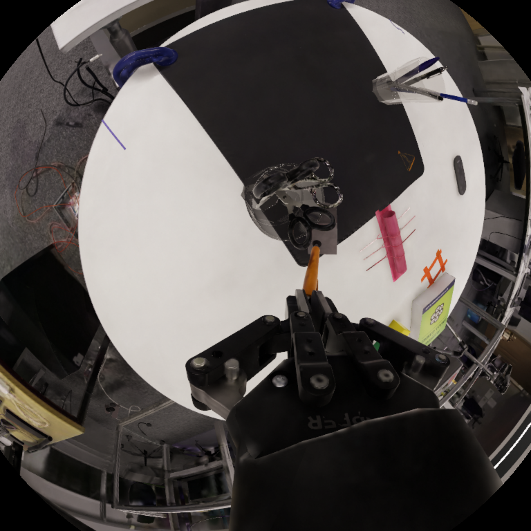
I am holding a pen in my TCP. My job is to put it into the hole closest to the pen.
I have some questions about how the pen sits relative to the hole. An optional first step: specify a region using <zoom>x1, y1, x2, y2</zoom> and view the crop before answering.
<zoom>260, 210, 360, 310</zoom>
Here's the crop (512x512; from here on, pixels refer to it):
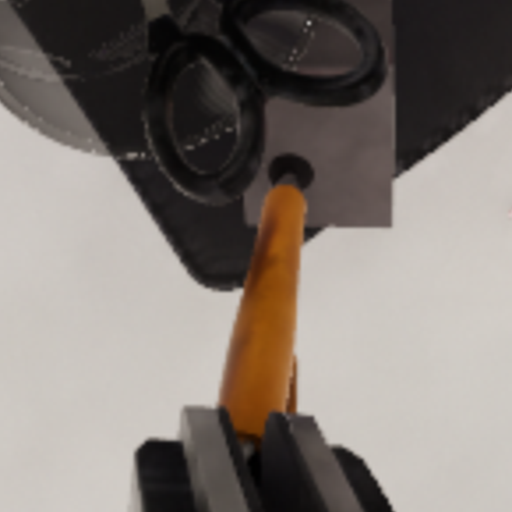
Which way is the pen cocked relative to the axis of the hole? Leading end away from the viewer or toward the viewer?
away
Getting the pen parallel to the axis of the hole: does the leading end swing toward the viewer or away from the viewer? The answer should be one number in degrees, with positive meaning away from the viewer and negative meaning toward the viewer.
-15
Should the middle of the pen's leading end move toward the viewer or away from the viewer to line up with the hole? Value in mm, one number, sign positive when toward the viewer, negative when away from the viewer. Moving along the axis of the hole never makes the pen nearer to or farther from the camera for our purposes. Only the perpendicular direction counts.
0
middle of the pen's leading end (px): [289, 177]
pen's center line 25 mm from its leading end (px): [283, 216]
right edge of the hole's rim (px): [313, 176]
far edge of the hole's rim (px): [288, 192]
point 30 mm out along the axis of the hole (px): [280, 250]
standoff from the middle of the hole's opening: 2 mm
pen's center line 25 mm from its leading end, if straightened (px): [280, 241]
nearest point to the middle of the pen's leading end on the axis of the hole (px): [289, 178]
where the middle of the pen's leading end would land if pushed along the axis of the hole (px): [289, 171]
